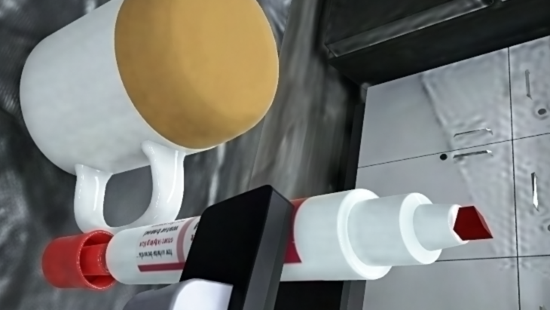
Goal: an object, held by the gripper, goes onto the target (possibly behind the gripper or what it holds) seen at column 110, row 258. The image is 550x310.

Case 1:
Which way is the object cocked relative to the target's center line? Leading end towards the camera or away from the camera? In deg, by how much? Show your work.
Leading end at (128, 256)
50 mm back along its center line: (227, 246)
If it were straight, that would be at (251, 246)
The difference has a component of 21.1 px towards the camera
At about 2.58 px/mm, that's 21.1 / 2.58 = 8.2 mm
Its back end leans asin(8.2 / 50) = 9° that way, so its leading end points away from the camera
=> away, 9 degrees

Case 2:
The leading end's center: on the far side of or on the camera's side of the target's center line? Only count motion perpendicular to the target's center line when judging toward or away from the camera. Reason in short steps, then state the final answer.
Leading end at (128, 256), target at (110, 258)
Gap along the axis ≈ 2.0 mm
Pushed straight on, it lands at (124, 256)
Its miss has a component of 14.5 px away from the camera
Scale that way ≈ 2.51 px/mm
Offset = 14.5 / 2.51 = 5.8 mm
=> far side

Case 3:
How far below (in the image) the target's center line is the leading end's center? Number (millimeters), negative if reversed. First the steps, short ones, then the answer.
Leading end at (128, 256), target at (110, 258)
Gap along the axis ≈ 2.0 mm
Pushed straight on, it lands at (124, 256)
Its miss has a component of 0.7 px up in the image
Scale that way ≈ 3.26 px/mm
Offset = 0.7 / 3.26 = 0.2 mm
=> -0.2
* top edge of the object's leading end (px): (126, 229)
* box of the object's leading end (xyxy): [104, 229, 151, 284]
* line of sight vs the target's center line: 37 degrees
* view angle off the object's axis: 29 degrees
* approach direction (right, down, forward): [-0.67, 0.23, 0.70]
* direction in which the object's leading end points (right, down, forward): [-0.54, 0.25, 0.80]
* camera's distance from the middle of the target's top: 18.6 cm
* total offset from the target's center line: 5.8 mm
